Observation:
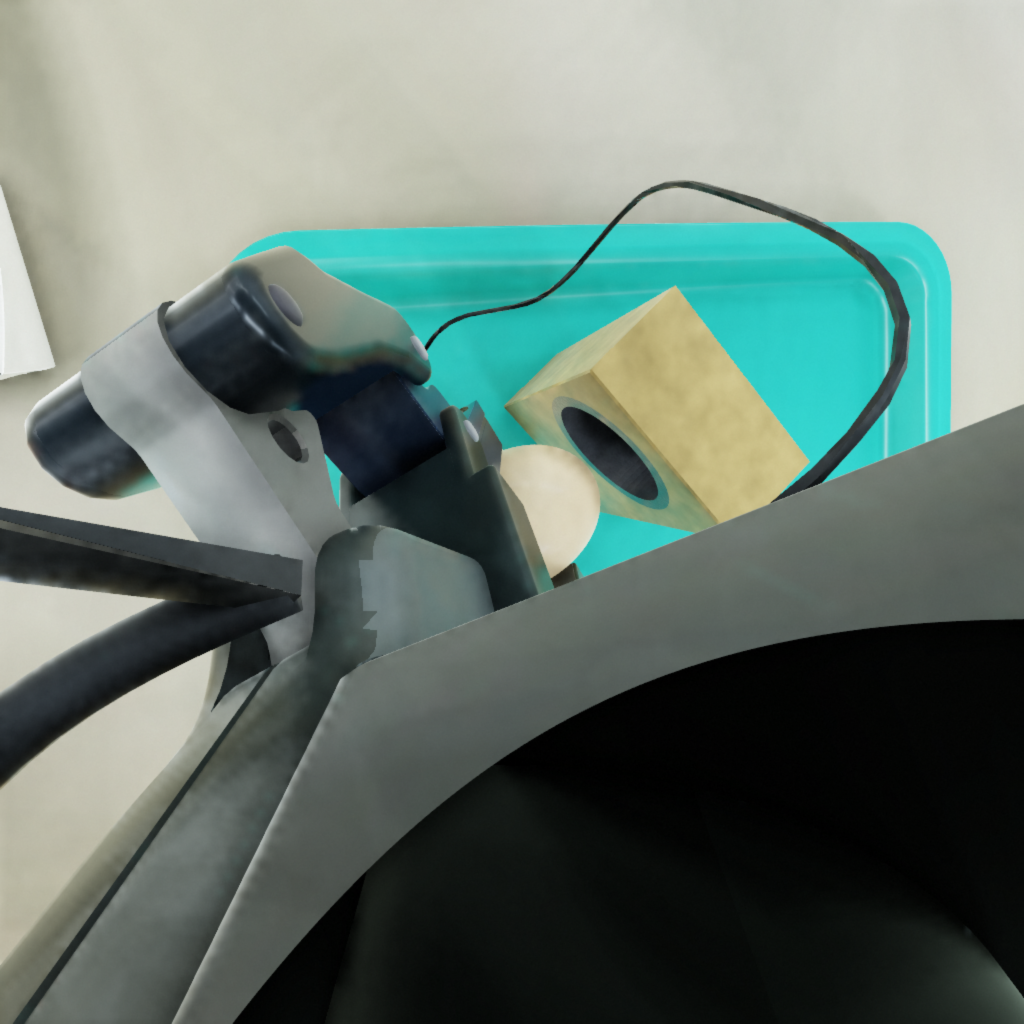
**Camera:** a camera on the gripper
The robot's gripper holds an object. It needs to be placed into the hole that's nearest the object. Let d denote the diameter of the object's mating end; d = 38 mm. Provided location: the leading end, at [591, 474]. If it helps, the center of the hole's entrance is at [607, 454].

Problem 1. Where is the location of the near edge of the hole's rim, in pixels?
[623, 439]
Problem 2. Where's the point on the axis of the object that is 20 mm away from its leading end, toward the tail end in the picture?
[536, 506]
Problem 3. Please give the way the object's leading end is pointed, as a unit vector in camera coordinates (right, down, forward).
[0.86, -0.51, 0.05]
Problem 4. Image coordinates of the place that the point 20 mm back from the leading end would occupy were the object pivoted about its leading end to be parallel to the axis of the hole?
[546, 519]
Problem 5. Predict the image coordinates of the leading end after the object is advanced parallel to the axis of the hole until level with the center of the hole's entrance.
[614, 450]
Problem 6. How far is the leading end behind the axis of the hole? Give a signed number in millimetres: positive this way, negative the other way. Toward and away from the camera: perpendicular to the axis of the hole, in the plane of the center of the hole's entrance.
-8.7
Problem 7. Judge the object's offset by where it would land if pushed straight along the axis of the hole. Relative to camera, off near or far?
Near
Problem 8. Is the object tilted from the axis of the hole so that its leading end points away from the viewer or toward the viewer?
Toward
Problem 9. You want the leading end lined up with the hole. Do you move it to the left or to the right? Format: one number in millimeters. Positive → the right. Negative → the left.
-0.5
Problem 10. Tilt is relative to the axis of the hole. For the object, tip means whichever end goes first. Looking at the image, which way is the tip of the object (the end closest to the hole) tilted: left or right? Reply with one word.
right
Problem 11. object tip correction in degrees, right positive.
-14
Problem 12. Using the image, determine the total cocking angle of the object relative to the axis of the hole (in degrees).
15°
